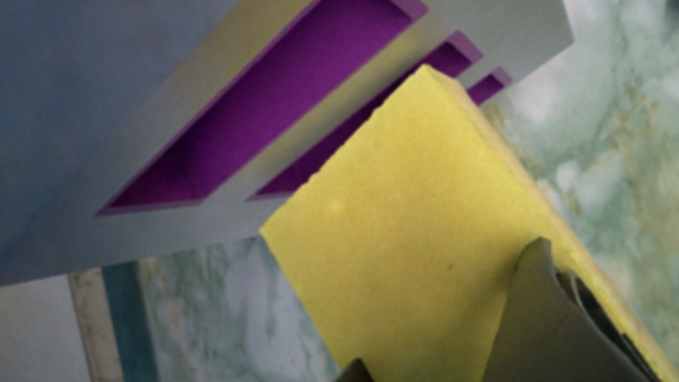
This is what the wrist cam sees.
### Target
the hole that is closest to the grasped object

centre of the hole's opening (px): [362, 129]
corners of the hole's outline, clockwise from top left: [252, 195], [446, 40], [474, 62], [304, 190]
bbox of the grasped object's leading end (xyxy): [255, 61, 456, 228]
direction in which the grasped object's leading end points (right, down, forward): [-0.56, -0.80, 0.22]
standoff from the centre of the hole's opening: 5.5 mm
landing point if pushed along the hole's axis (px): [344, 138]
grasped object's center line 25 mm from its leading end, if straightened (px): [396, 232]
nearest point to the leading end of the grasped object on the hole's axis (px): [371, 145]

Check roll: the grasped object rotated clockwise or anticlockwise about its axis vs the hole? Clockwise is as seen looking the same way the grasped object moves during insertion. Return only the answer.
anticlockwise

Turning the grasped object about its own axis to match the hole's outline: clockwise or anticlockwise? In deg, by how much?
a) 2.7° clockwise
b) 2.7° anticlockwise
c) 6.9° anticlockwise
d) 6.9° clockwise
a

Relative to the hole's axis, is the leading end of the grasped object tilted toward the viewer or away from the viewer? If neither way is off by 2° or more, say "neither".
away

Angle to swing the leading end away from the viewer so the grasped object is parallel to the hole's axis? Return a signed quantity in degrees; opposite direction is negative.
-3.2

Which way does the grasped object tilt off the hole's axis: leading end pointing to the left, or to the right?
left

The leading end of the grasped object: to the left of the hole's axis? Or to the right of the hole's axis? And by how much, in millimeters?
5.6 mm left
